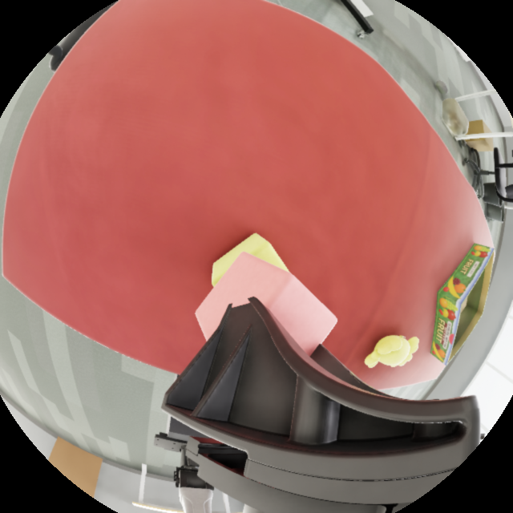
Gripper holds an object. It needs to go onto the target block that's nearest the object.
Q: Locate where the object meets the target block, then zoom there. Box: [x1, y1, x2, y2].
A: [100, 170, 310, 380]
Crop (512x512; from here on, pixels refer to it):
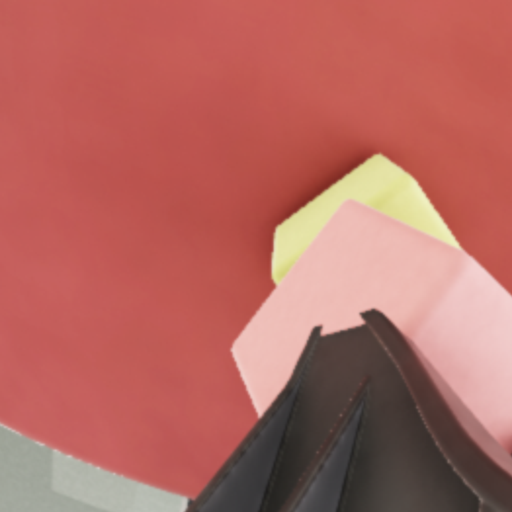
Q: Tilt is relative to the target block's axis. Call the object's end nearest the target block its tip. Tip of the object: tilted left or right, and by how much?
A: Left by 16°
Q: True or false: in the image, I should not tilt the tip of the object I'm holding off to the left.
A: True
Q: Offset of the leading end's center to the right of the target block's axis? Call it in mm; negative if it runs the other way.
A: -14.8
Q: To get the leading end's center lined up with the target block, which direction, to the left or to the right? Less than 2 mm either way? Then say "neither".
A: right
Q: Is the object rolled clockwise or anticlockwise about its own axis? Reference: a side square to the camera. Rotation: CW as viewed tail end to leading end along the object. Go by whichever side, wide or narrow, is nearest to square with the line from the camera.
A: anticlockwise
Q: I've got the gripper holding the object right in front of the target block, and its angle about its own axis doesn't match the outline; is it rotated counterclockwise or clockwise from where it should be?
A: It's rotated 12° counterclockwise from where it should be.
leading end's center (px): (354, 320)
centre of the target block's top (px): (389, 290)
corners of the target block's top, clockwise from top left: (271, 276), (410, 174), (495, 300), (371, 388)
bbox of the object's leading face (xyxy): [228, 195, 460, 419]
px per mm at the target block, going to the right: 2.8
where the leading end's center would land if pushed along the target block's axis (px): (350, 304)
